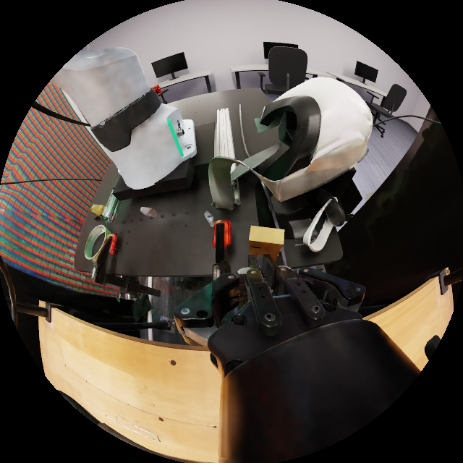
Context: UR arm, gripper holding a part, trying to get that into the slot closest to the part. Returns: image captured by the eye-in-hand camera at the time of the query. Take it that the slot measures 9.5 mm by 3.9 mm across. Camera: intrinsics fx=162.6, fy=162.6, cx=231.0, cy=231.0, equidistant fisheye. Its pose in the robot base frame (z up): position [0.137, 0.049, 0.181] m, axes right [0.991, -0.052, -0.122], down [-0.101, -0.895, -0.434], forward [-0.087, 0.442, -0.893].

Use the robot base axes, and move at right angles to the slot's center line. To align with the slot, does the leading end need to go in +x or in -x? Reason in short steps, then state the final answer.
Move right ≈ -6.2 mm, along [0.97, -0.24, -0.01]
Move away from the camera ≈ -0.2 mm, along [-0.01, 0.00, -1.00]
x: -6.2 × 0.97 + -0.2 × -0.01 = -6.0 mm
Answer: -x
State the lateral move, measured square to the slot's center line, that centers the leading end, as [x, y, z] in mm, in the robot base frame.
[-6.0, 1.5, 0.3]
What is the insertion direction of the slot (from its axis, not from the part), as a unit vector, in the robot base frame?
[0.24, 0.97, 0.00]
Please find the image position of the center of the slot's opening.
(256,247)
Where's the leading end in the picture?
(261,254)
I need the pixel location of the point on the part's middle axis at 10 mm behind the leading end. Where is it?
(259,263)
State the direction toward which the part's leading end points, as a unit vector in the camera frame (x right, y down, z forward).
[0.20, -0.96, 0.18]
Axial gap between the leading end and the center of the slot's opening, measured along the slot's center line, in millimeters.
7.2 mm
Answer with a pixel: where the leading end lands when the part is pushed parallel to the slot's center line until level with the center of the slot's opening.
(262,248)
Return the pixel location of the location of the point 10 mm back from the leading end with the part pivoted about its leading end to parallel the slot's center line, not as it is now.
(260,263)
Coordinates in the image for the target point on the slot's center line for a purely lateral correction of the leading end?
(255,253)
